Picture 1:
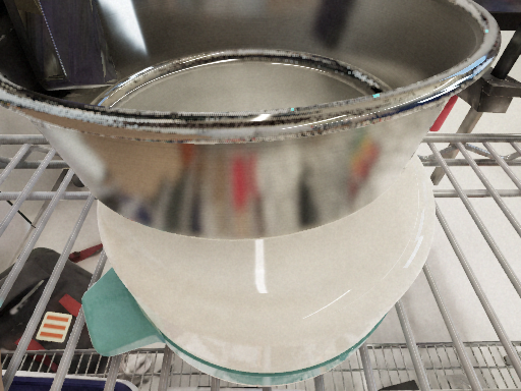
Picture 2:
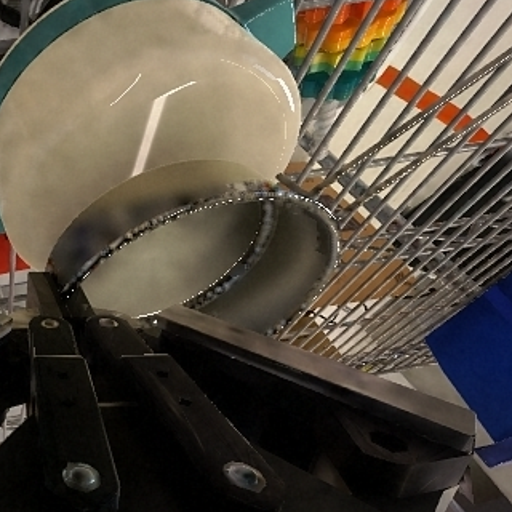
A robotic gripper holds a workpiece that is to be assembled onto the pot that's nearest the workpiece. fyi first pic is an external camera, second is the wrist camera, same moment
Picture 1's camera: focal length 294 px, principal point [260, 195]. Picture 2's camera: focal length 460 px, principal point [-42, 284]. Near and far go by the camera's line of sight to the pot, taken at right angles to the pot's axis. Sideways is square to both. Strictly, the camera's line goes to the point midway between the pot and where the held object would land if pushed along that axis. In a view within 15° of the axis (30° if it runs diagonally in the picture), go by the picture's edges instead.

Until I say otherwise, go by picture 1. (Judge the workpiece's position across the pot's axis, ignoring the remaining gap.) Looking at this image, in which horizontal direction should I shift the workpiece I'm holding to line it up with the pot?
To the right.
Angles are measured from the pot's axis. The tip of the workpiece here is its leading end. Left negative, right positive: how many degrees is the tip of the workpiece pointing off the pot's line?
2°
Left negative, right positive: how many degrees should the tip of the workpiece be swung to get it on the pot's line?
-2°
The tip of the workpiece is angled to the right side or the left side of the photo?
It is angled to the right side.
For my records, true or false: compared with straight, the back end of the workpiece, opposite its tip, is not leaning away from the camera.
False
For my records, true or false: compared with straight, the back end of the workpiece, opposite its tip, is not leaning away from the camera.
False
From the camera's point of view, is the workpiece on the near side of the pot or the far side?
The near side.
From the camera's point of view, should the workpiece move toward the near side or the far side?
Toward the far side.
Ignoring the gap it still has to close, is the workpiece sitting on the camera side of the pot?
Yes
